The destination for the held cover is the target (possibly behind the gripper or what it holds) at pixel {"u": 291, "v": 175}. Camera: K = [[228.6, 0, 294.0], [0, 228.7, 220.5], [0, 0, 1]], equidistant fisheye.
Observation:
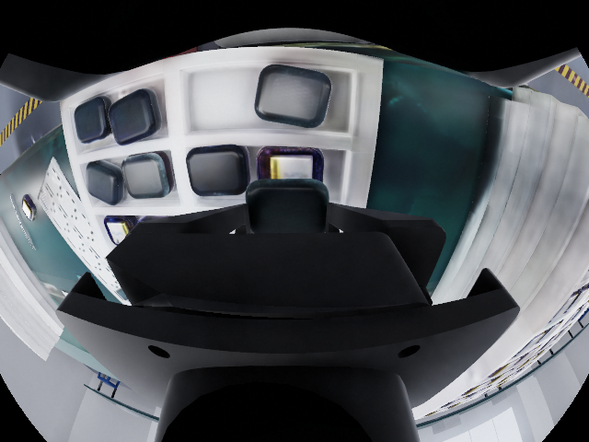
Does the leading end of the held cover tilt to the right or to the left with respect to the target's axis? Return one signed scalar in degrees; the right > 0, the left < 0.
1
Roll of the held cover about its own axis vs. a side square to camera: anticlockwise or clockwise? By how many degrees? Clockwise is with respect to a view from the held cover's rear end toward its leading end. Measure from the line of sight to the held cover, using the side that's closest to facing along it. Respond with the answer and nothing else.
Anticlockwise, 9°
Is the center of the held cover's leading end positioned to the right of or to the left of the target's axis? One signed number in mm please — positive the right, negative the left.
-0.4
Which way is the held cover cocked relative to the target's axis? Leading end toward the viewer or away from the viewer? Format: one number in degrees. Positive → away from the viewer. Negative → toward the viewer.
-1
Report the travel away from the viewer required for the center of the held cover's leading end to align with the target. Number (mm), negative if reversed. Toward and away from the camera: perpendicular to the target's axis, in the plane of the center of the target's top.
-8.5
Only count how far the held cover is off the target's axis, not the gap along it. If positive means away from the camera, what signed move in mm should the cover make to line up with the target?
-8.5 mm
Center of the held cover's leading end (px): (287, 210)
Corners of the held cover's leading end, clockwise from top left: (243, 179), (330, 178), (326, 238), (251, 238)
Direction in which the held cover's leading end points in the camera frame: [0.04, -0.52, 0.85]
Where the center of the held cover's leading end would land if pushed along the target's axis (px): (289, 186)
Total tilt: 2°
